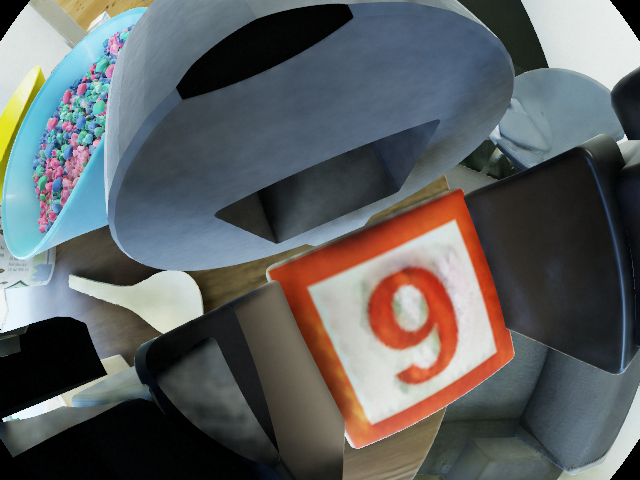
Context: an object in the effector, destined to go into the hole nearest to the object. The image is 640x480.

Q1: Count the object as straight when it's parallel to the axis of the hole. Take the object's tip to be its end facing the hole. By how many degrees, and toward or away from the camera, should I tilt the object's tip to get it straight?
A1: 6 degrees, away from the camera.
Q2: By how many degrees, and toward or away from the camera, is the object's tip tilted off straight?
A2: 6 degrees, toward the camera.
